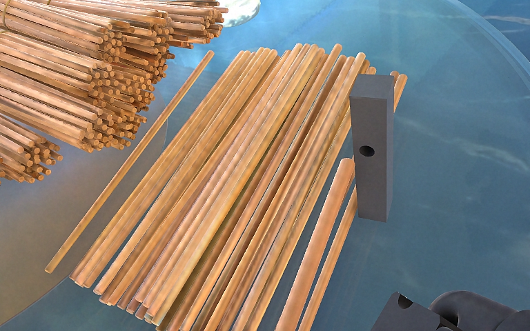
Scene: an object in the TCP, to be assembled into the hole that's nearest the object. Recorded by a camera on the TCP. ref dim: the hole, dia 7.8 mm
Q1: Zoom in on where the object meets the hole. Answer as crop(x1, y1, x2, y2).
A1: crop(310, 130, 410, 230)
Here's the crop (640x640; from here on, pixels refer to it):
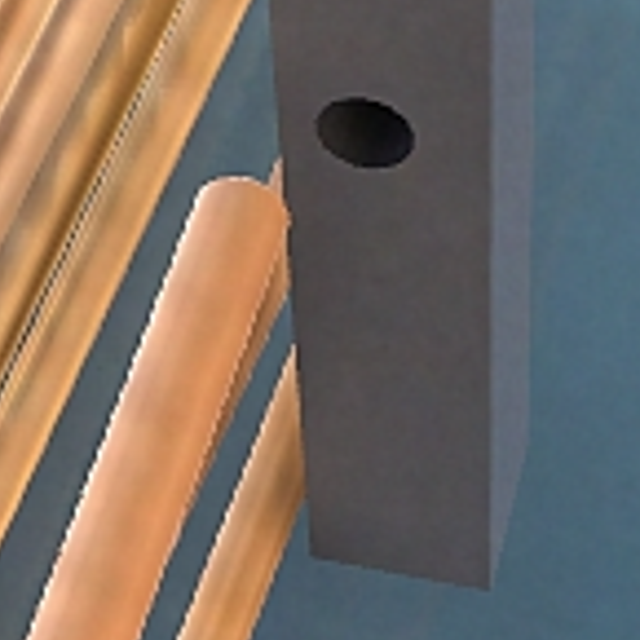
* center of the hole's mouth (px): [364, 133]
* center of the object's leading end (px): [244, 206]
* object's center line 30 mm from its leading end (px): [130, 510]
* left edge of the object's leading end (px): [199, 191]
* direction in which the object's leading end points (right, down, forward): [0.38, -0.71, 0.59]
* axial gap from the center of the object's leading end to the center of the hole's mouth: 0.013 m
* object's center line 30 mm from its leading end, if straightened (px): [135, 513]
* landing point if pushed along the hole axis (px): [287, 86]

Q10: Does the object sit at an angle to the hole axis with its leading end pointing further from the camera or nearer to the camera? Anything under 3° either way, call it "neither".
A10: neither

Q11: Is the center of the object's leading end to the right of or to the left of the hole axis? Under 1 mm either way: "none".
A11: left

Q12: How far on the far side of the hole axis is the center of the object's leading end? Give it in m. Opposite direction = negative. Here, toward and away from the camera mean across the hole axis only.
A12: -0.003

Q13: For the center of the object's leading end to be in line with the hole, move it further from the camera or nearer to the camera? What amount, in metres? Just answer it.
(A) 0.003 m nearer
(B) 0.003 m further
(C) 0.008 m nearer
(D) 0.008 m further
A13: B

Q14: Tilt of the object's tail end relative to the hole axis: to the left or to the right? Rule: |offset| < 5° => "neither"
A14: neither
